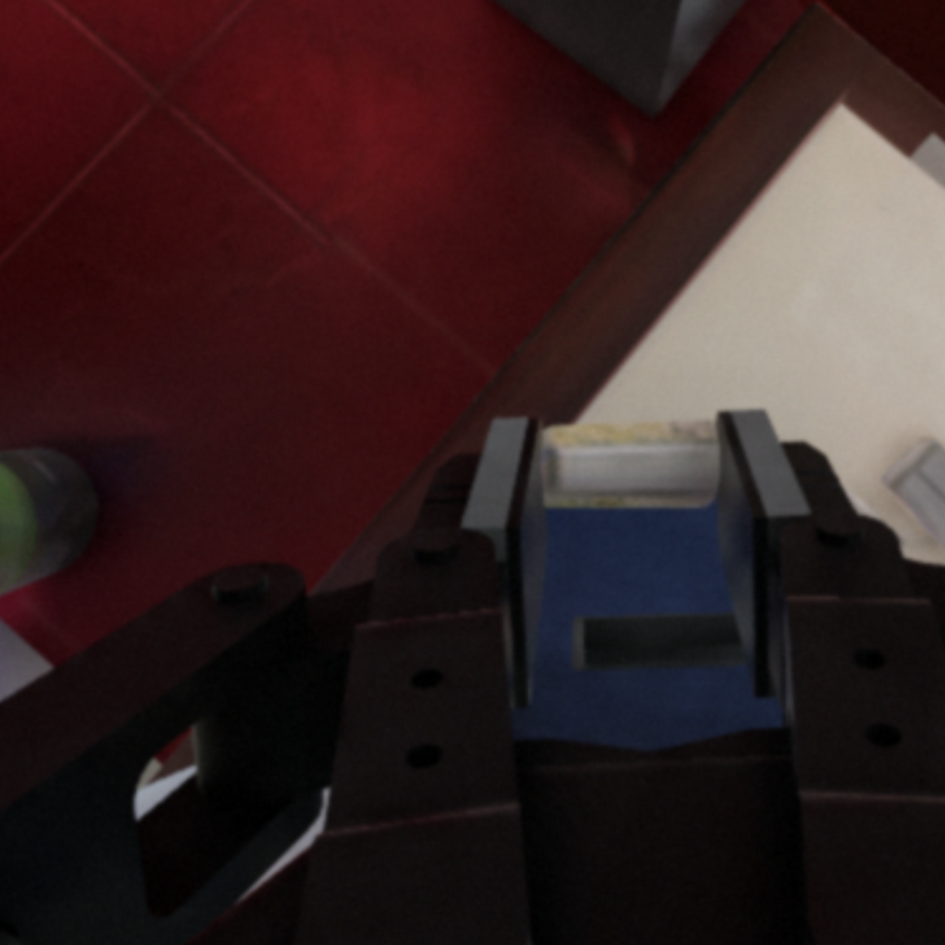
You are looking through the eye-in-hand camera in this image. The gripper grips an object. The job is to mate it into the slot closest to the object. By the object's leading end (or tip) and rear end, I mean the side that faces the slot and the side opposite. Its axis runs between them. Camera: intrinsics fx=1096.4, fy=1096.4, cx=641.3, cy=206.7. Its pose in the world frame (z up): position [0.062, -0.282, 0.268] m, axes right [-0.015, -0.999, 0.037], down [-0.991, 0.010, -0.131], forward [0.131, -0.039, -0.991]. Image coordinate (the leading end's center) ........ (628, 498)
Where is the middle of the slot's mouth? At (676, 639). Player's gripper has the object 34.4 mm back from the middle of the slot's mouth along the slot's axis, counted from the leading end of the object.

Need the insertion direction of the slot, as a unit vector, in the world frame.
[-0.87, 0.00, -0.49]
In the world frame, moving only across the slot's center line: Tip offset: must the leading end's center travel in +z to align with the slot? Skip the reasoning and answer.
no
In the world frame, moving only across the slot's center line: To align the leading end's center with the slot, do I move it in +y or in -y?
-y
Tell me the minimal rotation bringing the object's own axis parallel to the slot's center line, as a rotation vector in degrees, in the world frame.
[0, 2, 0]
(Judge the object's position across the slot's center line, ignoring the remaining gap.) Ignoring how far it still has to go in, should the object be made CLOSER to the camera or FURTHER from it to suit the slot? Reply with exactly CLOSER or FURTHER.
FURTHER
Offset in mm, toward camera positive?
8.5 mm
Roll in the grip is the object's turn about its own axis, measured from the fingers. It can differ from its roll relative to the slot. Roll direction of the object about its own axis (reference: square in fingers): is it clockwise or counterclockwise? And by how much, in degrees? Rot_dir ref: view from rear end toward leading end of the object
counterclockwise, 1.6°
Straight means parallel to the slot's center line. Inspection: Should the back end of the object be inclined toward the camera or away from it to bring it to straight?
The back end should be inclined 2.2° away from the camera.
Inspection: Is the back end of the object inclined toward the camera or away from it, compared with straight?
The back end is inclined 2.2° toward the camera.
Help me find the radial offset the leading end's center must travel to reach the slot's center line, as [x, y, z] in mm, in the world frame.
[4.0, -8.2, -7.0]
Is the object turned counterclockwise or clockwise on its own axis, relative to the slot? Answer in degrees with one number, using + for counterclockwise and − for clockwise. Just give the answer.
1.6
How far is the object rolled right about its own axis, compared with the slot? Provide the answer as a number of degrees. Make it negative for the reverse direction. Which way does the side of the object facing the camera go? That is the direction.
1.6
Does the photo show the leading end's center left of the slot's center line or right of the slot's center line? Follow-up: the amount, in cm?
left, 0.78 cm
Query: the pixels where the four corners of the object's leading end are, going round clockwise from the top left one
(543, 488), (709, 481), (714, 508), (543, 516)
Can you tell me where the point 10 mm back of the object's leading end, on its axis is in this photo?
(628, 442)
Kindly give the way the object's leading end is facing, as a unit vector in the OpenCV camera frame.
[0.00, 0.91, 0.41]
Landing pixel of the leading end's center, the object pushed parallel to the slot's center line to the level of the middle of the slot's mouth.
(627, 678)
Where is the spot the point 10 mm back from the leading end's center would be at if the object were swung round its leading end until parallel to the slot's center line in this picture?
(628, 440)
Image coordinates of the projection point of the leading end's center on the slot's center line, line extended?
(680, 465)
